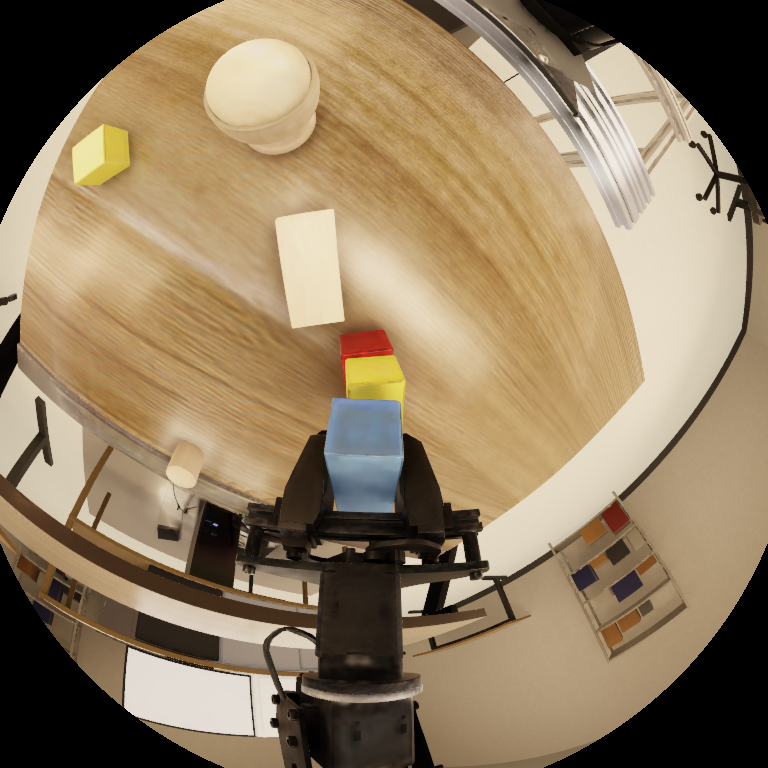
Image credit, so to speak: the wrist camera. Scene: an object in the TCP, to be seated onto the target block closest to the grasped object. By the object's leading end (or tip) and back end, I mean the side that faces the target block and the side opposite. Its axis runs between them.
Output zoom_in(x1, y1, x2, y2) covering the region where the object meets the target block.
zoom_in(270, 330, 460, 520)
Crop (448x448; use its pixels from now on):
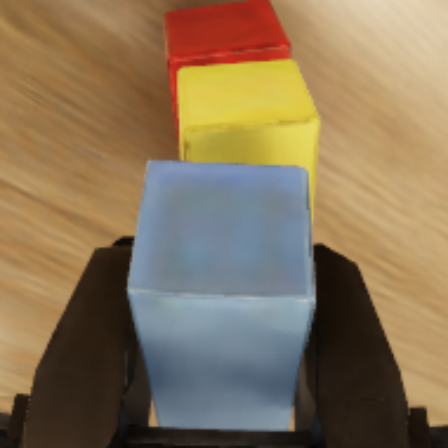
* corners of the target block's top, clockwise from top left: (180, 128), (322, 117), (306, 314), (193, 327)
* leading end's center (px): (227, 256)
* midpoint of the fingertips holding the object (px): (225, 275)
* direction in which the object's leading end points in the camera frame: [0.00, -0.68, 0.73]
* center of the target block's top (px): (251, 234)
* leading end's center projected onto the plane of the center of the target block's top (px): (222, 230)
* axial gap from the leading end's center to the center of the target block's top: 9 mm

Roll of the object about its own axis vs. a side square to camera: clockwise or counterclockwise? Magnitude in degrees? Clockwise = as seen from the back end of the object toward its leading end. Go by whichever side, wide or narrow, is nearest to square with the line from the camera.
1° counterclockwise

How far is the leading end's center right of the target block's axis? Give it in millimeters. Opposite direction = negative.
-6

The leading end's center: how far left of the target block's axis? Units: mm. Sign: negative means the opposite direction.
6
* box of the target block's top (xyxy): [180, 117, 322, 327]

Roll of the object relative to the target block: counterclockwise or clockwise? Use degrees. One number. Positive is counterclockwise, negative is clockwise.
-1

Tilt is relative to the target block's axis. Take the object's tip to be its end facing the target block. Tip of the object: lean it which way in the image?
Left

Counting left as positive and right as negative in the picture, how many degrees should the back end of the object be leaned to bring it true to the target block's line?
-11°

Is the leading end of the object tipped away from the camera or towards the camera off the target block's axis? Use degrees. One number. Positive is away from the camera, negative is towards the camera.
-10

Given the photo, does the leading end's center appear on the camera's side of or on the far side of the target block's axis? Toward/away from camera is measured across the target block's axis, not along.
camera's side

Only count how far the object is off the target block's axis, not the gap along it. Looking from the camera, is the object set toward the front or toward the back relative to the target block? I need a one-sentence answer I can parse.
It is set toward the front.
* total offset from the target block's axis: 7 mm
